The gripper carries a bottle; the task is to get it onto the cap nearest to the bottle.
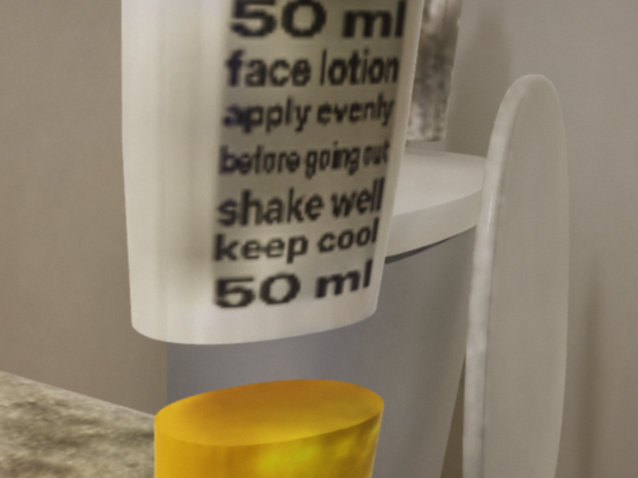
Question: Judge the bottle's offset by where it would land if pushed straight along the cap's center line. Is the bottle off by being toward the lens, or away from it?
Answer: Toward the lens, 2.6 mm.
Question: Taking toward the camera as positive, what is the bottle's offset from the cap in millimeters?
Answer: 2.6 mm
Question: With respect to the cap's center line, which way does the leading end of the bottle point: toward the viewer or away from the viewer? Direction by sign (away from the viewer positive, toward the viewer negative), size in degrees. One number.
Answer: 0
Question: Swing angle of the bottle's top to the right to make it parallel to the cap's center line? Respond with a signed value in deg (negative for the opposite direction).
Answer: 1
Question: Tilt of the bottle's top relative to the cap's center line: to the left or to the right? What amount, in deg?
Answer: left, 1°
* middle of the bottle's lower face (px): (257, 314)
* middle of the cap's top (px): (272, 409)
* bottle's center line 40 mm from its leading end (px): (277, 21)
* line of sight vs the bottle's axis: 72°
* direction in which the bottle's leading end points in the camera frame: [-0.02, 0.93, 0.36]
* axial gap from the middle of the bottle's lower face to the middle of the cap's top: 15.9 mm
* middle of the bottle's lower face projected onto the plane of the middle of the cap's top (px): (249, 414)
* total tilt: 1°
